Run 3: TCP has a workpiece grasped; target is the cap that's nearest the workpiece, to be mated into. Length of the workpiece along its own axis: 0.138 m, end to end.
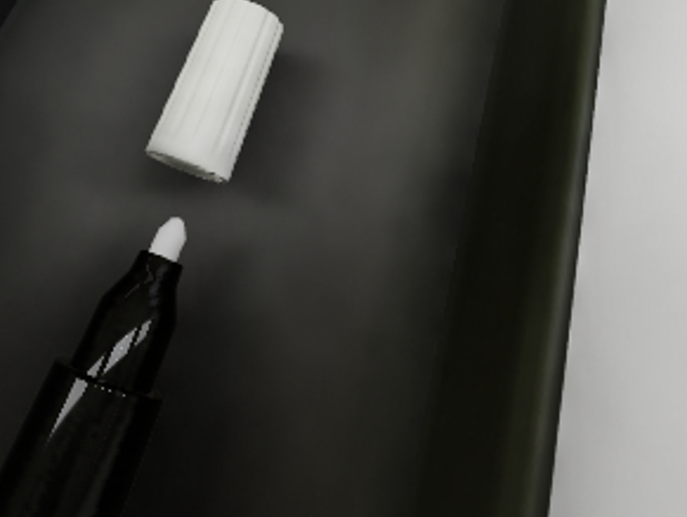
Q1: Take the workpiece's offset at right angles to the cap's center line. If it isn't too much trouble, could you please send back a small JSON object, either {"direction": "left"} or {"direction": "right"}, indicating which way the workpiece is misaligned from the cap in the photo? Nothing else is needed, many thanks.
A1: {"direction": "right"}

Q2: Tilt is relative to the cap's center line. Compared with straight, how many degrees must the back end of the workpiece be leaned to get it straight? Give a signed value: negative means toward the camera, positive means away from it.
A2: +9°

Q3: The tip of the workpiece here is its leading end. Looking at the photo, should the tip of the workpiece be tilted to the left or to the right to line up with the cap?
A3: To the left.

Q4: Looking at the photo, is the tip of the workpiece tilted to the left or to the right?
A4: To the right.

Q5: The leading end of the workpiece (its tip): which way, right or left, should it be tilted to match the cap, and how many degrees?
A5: Left, 2°
